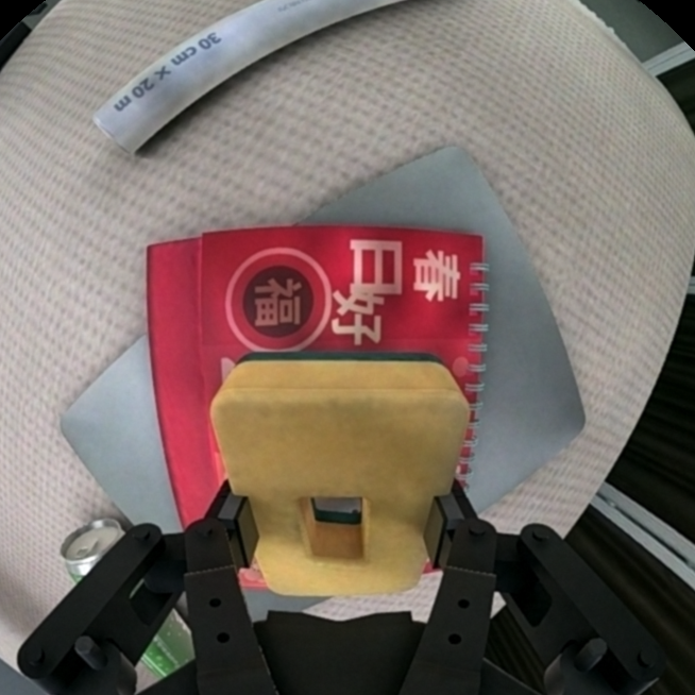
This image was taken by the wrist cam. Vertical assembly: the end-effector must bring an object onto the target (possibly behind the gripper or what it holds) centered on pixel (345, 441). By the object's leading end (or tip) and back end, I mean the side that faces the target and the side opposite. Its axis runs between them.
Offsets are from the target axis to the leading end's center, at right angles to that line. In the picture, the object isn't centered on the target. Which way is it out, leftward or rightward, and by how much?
Leftward, 6.3 mm
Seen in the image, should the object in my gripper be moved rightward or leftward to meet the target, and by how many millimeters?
Rightward, 6.3 mm
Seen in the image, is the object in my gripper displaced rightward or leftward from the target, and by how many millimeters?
Leftward, 6.3 mm
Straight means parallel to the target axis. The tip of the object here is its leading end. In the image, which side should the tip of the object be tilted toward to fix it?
Left
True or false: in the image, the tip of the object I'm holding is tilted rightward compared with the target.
True
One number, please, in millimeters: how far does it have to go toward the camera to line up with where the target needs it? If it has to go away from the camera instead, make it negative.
+0.9 mm
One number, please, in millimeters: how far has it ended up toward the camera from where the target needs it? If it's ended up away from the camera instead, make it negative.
-0.9 mm
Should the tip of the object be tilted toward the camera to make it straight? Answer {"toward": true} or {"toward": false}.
{"toward": false}
